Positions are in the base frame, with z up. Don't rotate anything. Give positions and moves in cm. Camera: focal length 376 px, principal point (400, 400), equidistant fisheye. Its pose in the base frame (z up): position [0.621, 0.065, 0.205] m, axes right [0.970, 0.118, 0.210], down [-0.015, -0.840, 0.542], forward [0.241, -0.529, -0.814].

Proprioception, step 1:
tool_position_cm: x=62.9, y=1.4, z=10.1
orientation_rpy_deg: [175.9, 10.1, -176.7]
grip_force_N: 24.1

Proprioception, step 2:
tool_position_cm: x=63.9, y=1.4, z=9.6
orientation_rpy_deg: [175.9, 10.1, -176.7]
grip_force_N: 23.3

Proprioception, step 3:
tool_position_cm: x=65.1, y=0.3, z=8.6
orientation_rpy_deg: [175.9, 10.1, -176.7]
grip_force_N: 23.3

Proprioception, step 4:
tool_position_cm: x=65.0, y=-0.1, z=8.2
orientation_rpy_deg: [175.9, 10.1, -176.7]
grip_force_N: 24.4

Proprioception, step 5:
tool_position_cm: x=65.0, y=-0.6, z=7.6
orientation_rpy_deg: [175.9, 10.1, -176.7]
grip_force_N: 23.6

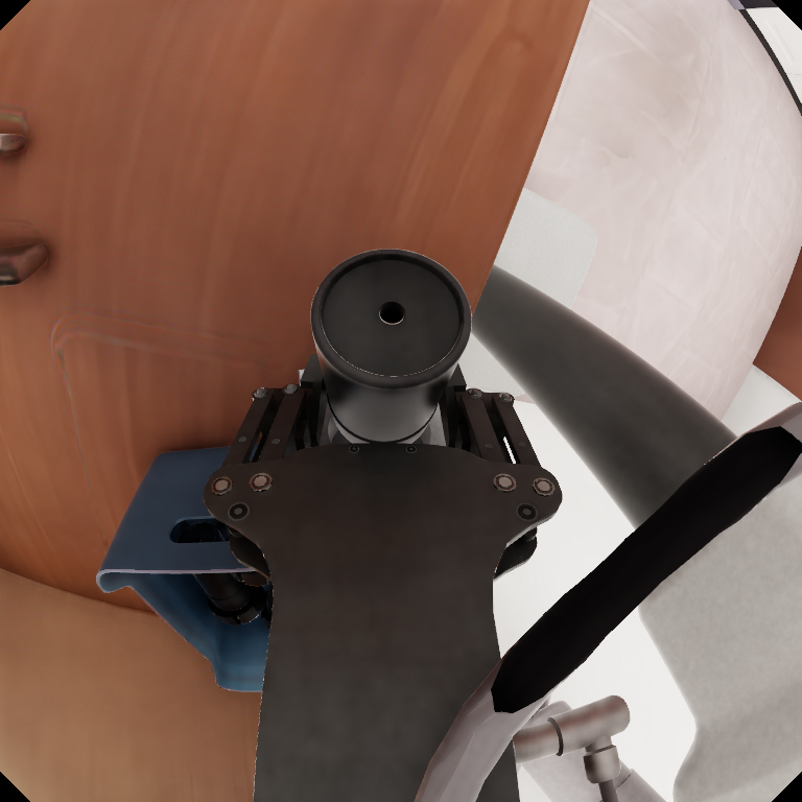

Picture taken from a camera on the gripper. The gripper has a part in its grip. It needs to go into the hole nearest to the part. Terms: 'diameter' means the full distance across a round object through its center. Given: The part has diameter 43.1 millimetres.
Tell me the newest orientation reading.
[175.9, 10.1, -176.7]
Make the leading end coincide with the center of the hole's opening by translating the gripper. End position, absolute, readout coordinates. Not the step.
x=64.9, y=-1.7, z=8.0
